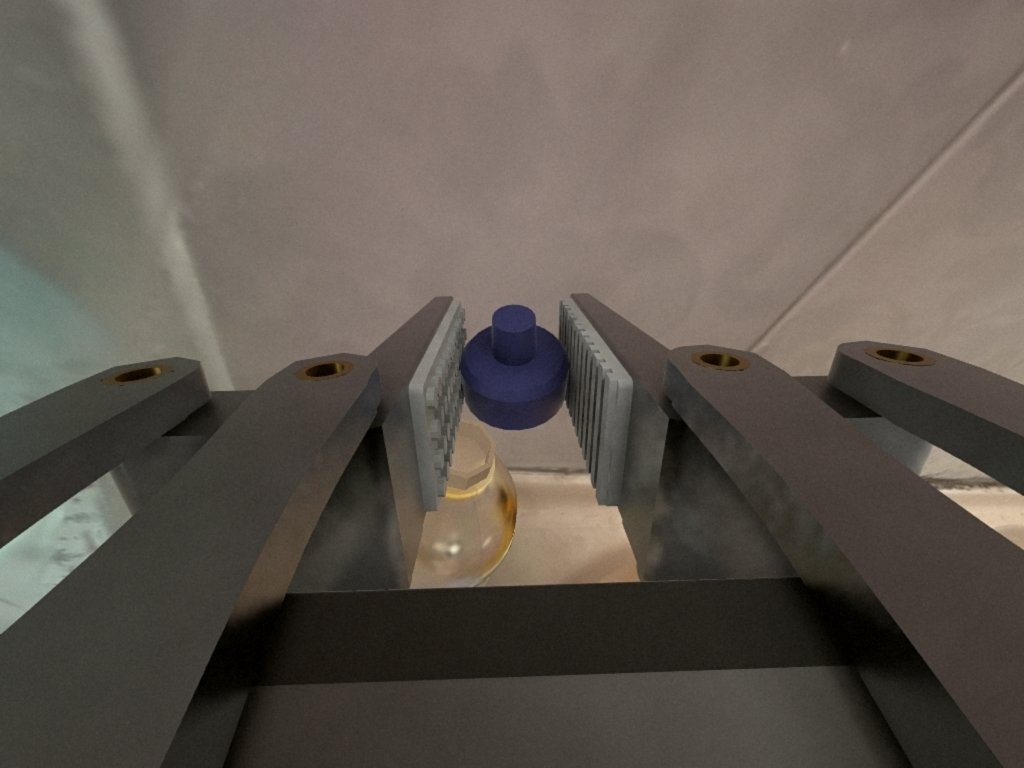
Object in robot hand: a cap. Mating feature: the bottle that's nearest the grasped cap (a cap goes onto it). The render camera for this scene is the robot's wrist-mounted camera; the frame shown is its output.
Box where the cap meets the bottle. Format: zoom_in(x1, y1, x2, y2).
zoom_in(320, 280, 580, 540)
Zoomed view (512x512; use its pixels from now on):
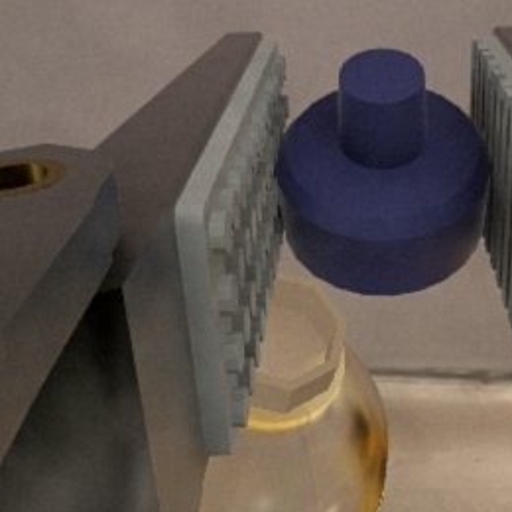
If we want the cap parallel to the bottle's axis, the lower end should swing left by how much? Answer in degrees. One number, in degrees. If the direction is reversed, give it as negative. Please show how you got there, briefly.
Lower end at [383, 213]
20 mm back along its center line: [382, 89]
If it were straight, that would be at [432, 92]
The difference has a component of 48.3 px left
At about 9.43 px/mm, that's 48.3 / 9.43 = 5.1 mm
Its top leans asin(5.1 / 20) = 15° that way, so its lower end points right
So: +15
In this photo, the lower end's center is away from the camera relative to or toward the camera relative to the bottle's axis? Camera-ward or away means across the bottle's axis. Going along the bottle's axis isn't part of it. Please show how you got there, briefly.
Lower end at [383, 213], bottle at [280, 326]
Gap along the axis ≈ 22.8 mm
Pushed straight on, it lands at [342, 314]
Its miss has a component of 31.7 px away from the camera
Scale that way ≈ 5.83 px/mm
Offset = 31.7 / 5.83 = 5.4 mm
So: Away
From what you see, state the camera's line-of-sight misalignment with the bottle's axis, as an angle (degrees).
34°
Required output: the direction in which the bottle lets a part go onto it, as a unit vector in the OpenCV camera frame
[-0.25, 0.65, 0.71]
